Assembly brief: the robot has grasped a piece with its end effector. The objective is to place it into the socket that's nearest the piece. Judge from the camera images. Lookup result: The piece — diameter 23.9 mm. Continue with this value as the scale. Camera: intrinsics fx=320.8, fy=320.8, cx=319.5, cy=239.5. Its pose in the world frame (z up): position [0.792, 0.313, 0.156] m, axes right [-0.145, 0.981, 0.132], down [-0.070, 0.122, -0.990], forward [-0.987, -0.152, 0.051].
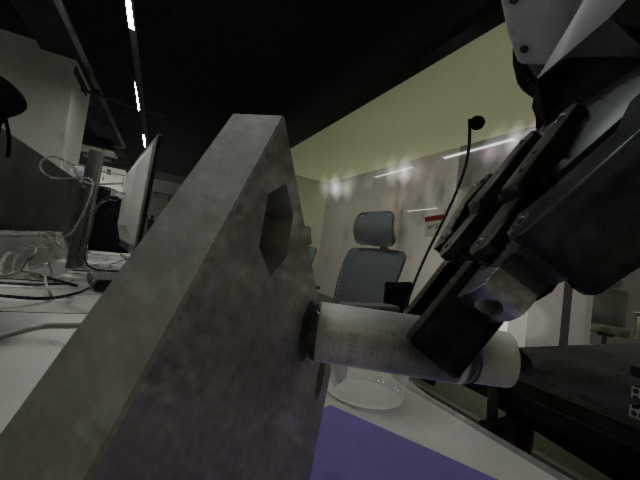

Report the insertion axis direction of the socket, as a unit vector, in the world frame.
[-0.05, -1.00, 0.00]
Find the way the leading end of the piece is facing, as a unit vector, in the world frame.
[0.06, -1.00, 0.00]
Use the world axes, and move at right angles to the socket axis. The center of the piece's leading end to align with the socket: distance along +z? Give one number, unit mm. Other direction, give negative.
-0.6
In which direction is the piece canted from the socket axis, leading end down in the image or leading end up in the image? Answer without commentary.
down
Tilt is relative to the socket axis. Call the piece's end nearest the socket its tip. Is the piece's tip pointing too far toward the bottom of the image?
Yes
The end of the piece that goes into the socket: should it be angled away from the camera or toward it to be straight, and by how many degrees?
Away from the camera, 6°
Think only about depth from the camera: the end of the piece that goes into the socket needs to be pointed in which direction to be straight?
Away from the camera
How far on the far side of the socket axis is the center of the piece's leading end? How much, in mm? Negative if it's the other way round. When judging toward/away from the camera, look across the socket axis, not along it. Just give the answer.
0.0
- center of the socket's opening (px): x=307, y=330
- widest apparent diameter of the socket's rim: 63 px
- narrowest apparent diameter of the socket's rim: 12 px
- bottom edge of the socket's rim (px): x=301, y=362
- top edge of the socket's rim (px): x=312, y=300
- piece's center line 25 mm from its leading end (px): x=372, y=338
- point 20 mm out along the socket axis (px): x=355, y=339
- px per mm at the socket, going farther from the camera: 0.5
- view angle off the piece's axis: 85°
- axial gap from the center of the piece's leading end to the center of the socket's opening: 1.8 mm
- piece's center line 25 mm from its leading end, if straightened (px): x=372, y=340
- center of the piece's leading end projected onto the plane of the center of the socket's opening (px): x=307, y=329
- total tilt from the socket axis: 7°
